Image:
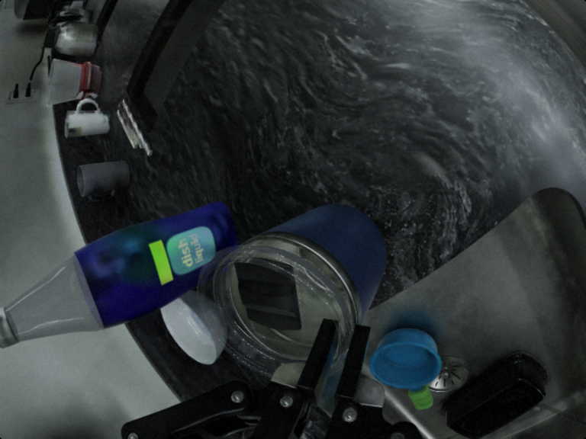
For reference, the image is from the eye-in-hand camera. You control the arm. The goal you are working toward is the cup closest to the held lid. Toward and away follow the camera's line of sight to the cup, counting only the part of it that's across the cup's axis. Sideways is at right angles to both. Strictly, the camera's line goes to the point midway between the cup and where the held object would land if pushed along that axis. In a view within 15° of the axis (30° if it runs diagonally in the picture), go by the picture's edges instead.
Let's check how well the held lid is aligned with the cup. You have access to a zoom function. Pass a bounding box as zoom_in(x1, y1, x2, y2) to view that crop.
zoom_in(160, 190, 390, 420)
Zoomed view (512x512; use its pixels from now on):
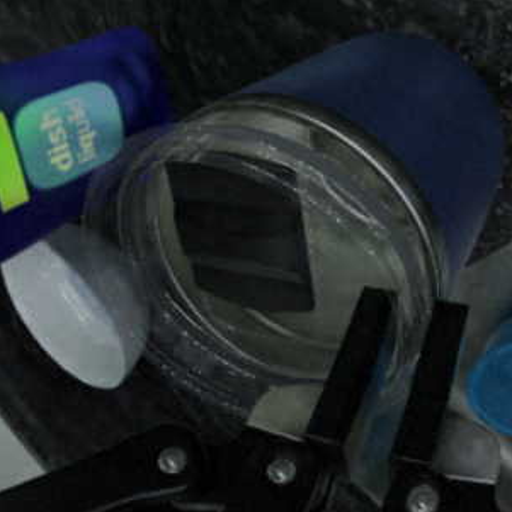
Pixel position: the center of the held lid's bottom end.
(263, 266)
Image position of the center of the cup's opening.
(273, 263)
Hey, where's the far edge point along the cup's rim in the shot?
(206, 325)
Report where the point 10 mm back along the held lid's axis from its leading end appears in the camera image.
(245, 291)
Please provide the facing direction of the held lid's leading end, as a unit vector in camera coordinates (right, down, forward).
[0.38, -0.32, 0.87]
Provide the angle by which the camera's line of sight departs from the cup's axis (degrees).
46
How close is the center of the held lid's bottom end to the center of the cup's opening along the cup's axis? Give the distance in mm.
6.8 mm
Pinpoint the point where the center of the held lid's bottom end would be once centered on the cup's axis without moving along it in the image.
(259, 277)
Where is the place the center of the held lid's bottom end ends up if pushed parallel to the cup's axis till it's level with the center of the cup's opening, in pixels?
(277, 253)
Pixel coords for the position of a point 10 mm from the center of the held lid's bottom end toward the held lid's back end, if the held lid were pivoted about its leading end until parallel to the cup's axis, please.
(241, 287)
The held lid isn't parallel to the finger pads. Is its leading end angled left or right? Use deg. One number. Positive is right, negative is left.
1
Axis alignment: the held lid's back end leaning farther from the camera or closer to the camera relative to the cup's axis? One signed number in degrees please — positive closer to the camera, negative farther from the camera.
0
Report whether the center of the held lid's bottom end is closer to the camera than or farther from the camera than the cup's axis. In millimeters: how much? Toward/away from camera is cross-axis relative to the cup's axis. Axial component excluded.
3.9 mm closer
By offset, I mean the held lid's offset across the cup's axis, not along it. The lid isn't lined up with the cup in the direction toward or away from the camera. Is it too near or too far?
Too near
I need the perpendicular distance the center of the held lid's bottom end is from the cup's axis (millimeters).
4.1
